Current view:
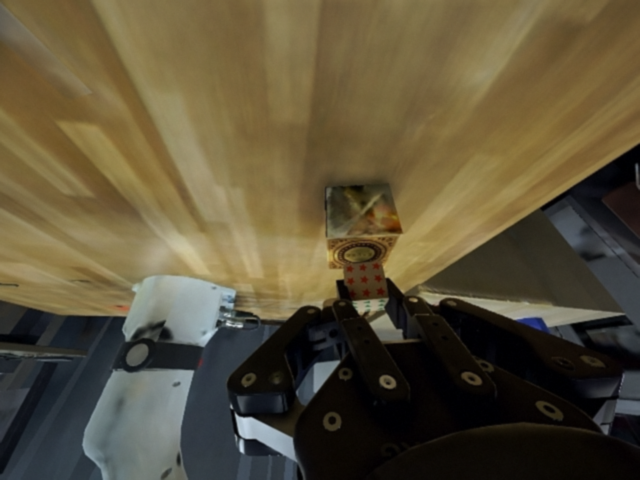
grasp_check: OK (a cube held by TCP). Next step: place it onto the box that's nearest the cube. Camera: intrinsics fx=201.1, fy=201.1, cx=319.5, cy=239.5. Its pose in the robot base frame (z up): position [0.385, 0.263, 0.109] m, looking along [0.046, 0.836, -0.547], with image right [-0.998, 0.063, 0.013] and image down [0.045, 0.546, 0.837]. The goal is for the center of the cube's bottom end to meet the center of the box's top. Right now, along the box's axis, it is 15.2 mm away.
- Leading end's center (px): (362, 270)
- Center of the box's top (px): (359, 254)
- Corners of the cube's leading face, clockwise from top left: (342, 263), (381, 259), (379, 275), (346, 279)
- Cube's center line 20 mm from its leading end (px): (365, 293)
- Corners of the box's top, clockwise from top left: (325, 237), (401, 234), (385, 267), (327, 270)
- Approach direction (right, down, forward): [-0.01, -0.84, 0.55]
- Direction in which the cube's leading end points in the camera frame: [-0.02, -0.82, 0.57]
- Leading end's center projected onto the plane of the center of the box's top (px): (360, 254)
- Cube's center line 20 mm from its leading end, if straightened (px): (365, 293)
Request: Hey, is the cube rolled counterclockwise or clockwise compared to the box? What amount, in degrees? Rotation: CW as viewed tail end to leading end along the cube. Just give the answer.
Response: 7° counterclockwise
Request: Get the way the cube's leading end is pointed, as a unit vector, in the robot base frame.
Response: [0.01, 0.03, -1.00]
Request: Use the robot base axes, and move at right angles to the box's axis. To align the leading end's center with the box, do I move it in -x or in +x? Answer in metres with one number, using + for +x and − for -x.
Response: 0.001
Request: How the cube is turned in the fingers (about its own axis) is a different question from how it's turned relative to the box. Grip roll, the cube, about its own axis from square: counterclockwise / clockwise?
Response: Counterclockwise
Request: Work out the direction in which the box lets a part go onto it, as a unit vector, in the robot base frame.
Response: [0.00, 0.00, -1.00]
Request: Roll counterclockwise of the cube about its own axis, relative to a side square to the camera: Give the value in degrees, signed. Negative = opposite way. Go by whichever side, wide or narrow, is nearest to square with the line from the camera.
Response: -3
